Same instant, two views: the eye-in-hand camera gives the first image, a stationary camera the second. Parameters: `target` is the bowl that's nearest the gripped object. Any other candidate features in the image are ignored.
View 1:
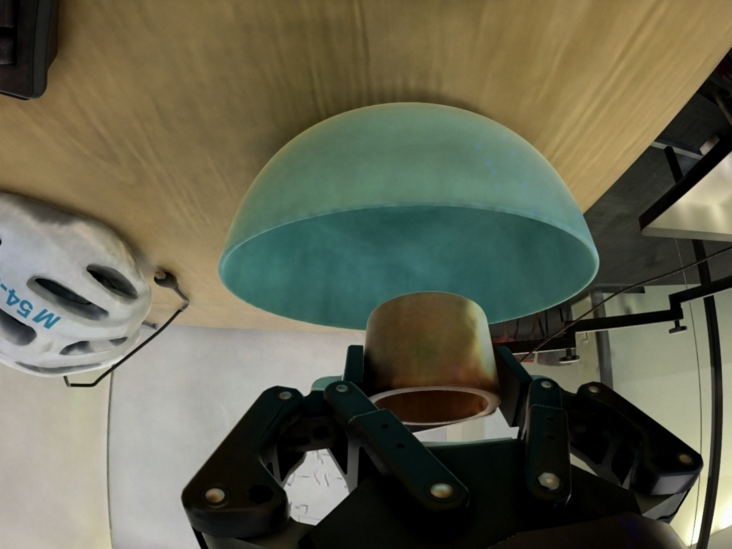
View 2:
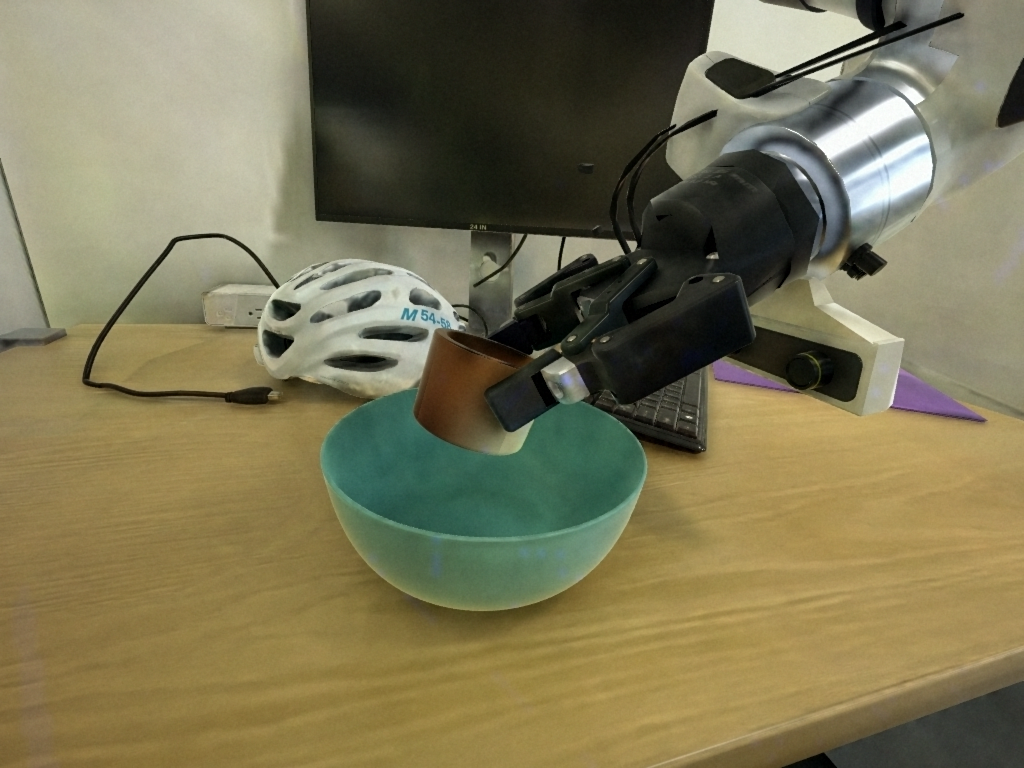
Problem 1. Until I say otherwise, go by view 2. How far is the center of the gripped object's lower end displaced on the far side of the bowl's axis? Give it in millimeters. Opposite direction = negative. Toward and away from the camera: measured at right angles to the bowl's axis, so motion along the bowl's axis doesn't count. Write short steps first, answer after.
View 2: leading end at (467,429), bowl at (487,435)
View 1: leading end at (426,322), bowl at (409,296)
Let g be the gap along the axis, d the offset away from view 2's camera, and s the offset to the right in view 2
s ≈ -11.0 mm
In view 2 it looks 2.6 mm out along the axis: 0.89 g + 0.45 d + 0.01 s = 2.6
In view 1 it looks 8.1 mm across the axis (right is positive): -0.94 d + 0.33 s = 8.1
Solving: g = 9.4 mm, d = -12.5 mm
=> -12.5
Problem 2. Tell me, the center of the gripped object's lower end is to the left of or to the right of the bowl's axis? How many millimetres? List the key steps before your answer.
Leading end at (467,429), bowl at (487,435)
Gap along the axis ≈ 9.3 mm
Pushed straight in, it lands at (466,445)
Its miss has a component of 20.6 px left
Scale that way ≈ 1.87 px/mm
Offset = 20.6 / 1.87 = 11.0 mm
=> Left, 11.0 mm
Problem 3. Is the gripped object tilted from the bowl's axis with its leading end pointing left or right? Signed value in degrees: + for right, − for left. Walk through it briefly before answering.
Leading end at (467,429)
30 mm back along its center line: (486,375)
If it were straight, that would be at (468,374)
The difference has a component of 17.7 px right
At about 2.02 px/mm, that's 17.7 / 2.02 = 8.8 mm
Its tail end leans asin(8.8 / 30) = 17° that way, so its leading end points left
=> -17
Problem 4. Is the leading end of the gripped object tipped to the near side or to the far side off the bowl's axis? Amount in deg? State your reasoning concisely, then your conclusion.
If it were straight, the gripped object would be seen about 64° from end-on
It's seen about 71° from end-on
Its tail end leans 71 - 64 = 7° to the far side, so its leading end points to the near side
=> Near side, 7°
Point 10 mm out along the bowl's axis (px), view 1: (410,318)
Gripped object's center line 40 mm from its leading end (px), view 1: (428,400)
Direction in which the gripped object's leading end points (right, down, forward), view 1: [0.06, -0.80, 0.60]
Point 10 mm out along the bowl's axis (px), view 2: (488,418)
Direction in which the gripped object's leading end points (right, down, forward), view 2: [-0.34, 0.92, 0.20]
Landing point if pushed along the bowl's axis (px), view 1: (426,304)
